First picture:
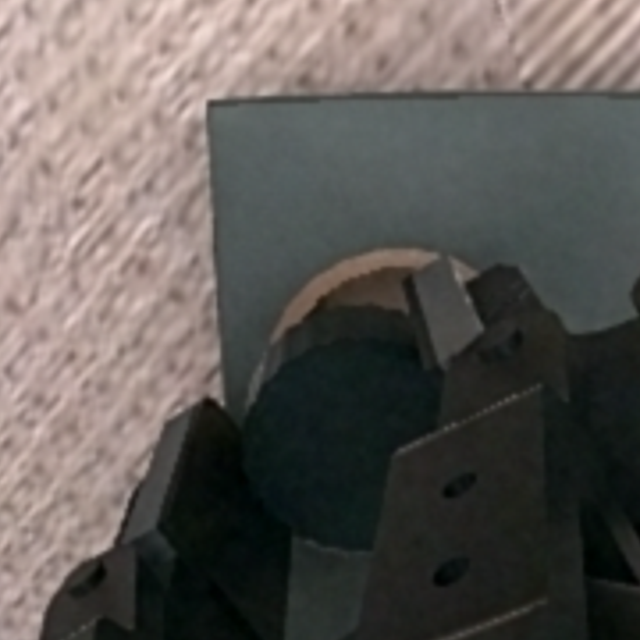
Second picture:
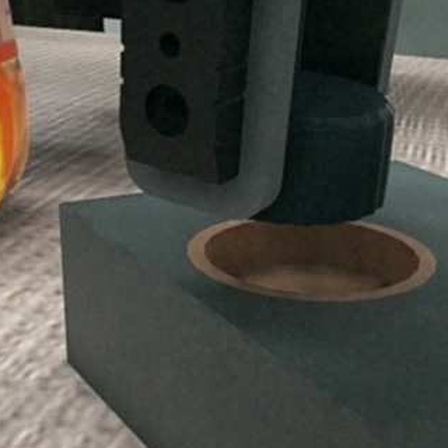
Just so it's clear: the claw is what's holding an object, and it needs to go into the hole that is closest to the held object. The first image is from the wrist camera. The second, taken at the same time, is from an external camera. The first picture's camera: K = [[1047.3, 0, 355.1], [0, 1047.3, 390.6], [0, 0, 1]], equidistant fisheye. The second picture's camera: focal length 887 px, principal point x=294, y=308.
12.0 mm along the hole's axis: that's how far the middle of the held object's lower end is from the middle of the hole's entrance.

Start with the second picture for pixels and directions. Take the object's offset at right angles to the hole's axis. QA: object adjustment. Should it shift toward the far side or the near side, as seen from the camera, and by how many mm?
Far side, 4 mm
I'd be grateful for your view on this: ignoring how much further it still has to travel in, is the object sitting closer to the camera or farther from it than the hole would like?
closer
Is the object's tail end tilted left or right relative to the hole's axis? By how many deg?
right, 2°
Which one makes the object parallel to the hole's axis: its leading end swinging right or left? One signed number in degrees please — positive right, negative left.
2
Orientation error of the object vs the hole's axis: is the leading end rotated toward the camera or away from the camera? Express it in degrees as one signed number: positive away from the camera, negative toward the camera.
4
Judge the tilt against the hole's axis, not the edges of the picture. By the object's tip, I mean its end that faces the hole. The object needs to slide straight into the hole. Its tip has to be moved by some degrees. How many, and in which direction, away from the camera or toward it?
4 degrees, toward the camera.
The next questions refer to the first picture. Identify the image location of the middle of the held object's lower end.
x=360, y=410
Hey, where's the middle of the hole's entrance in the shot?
x=400, y=384
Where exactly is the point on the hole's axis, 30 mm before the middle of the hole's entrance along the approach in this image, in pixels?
x=412, y=452
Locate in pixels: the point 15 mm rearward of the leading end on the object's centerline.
x=361, y=455
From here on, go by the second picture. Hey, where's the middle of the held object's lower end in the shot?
x=285, y=186
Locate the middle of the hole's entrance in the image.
x=311, y=252
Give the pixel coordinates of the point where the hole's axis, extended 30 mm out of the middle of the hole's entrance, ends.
x=324, y=67
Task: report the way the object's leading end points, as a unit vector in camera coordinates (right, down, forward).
[-0.09, 0.88, 0.46]
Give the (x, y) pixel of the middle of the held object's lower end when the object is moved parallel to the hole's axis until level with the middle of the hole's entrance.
x=281, y=258
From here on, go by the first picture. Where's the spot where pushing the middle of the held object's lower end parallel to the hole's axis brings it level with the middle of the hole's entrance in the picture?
x=358, y=386
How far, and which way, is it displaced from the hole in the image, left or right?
6 mm left
